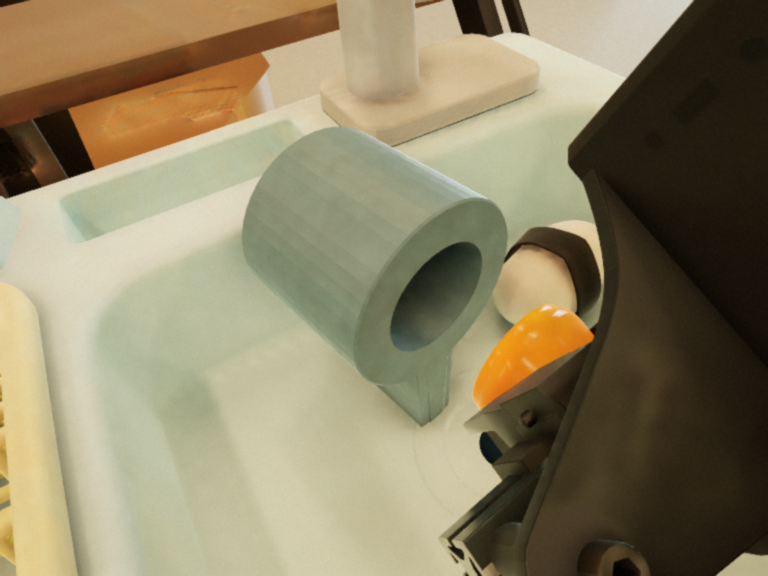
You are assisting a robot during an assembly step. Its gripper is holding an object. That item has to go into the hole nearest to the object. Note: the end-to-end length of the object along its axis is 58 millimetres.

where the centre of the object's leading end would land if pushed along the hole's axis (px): (435, 297)

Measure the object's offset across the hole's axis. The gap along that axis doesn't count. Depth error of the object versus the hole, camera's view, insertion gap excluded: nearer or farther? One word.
nearer
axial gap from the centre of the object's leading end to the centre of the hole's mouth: 25.2 mm

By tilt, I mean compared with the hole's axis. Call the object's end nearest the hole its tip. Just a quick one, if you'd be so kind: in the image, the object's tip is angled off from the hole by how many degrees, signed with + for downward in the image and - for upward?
-2°
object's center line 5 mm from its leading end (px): (527, 364)

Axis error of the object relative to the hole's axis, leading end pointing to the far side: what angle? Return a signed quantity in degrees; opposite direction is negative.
-3

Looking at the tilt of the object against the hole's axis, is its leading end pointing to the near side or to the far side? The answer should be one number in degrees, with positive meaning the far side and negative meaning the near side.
-3
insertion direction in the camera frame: [-0.67, -0.50, 0.55]
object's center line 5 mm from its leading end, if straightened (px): (527, 363)
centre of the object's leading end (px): (510, 351)
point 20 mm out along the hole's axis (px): (496, 339)
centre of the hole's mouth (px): (438, 298)
